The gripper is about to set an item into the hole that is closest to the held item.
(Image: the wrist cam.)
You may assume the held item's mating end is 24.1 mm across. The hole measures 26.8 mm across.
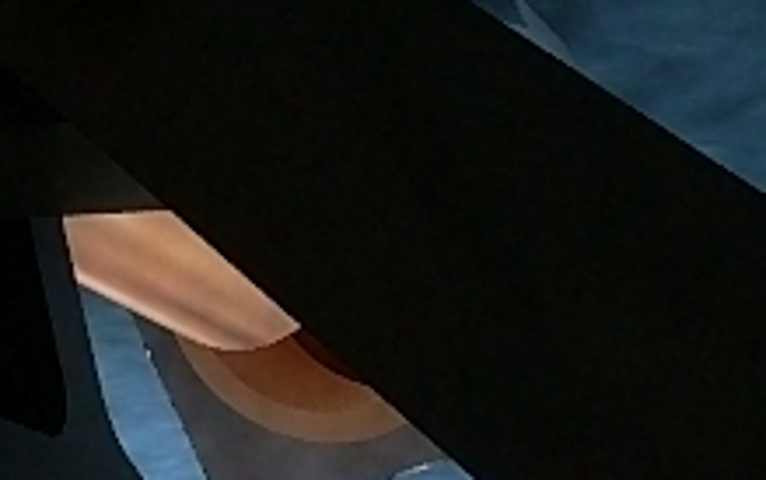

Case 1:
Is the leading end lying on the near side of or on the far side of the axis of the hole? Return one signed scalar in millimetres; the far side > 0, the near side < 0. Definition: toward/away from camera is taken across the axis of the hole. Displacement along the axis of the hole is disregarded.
5.4
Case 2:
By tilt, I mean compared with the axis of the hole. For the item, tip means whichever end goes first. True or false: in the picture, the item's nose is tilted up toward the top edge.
False
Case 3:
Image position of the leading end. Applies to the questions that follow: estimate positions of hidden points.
(232, 252)
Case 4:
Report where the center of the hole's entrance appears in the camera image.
(305, 295)
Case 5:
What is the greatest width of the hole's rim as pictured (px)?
252 px
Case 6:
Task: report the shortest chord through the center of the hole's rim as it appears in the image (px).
218 px
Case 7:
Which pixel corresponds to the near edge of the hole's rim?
(426, 278)
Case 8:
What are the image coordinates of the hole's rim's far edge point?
(194, 310)
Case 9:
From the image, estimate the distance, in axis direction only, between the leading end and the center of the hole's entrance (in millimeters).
5.0 mm
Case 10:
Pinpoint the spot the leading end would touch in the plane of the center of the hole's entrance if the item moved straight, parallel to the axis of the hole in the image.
(246, 251)
